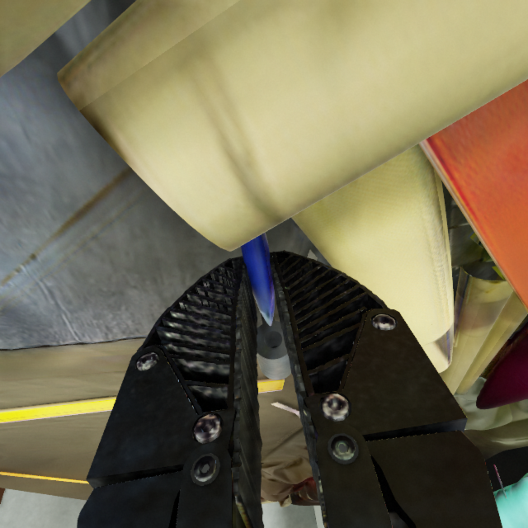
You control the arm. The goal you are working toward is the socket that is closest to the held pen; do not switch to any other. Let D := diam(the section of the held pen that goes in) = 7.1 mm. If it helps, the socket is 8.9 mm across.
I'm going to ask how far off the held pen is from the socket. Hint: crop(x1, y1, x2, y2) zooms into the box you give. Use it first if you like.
crop(220, 280, 320, 380)
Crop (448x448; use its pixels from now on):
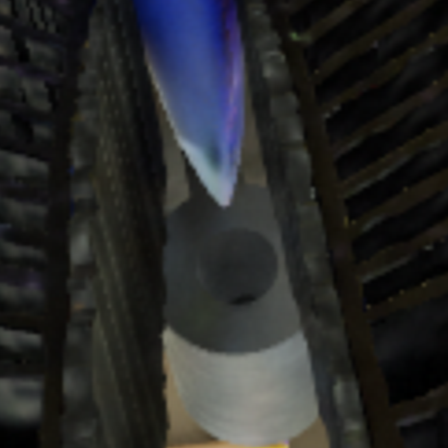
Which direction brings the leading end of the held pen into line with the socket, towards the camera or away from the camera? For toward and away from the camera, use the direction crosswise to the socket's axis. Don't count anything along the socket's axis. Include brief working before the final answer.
Leading end at (224, 201), socket at (237, 265)
Gap along the axis ≈ 4.2 mm
Pushed straight in, it lands at (227, 218)
Its miss has a component of 48.5 px away from the camera
Scale that way ≈ 8.38 px/mm
Offset = 48.5 / 8.38 = 5.8 mm
Answer: Towards
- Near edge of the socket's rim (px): (244, 303)
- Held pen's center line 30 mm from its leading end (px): (196, 57)
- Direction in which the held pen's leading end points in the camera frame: [0.10, 0.60, 0.79]
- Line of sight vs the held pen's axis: 26 deg
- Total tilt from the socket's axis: 1 deg
